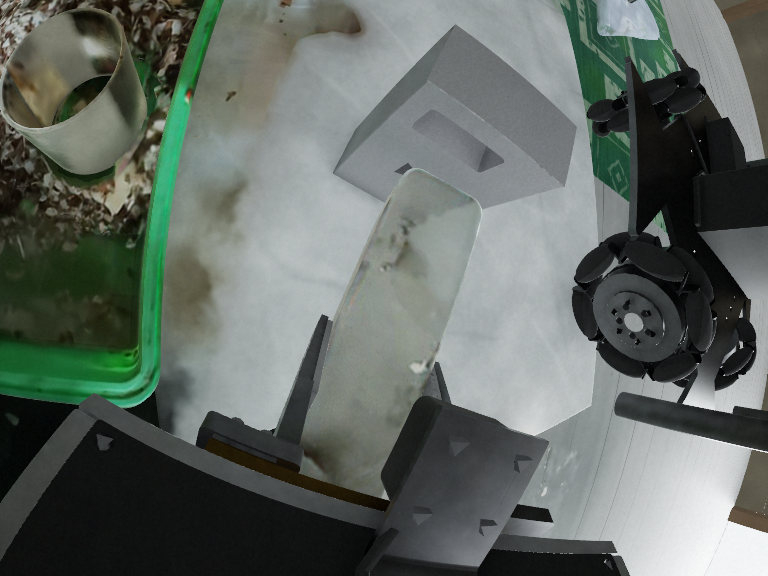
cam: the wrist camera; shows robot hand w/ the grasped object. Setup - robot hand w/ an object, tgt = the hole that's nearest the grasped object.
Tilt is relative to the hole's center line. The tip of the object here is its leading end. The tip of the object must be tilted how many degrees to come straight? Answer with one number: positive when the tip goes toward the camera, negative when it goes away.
+7°
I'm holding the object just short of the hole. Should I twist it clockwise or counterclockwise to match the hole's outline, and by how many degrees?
Clockwise, 10 degrees.
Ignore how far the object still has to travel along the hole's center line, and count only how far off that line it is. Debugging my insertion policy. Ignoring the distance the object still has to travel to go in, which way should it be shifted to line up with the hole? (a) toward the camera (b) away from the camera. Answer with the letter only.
a
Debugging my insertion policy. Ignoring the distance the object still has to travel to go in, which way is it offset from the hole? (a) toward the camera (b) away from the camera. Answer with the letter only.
b
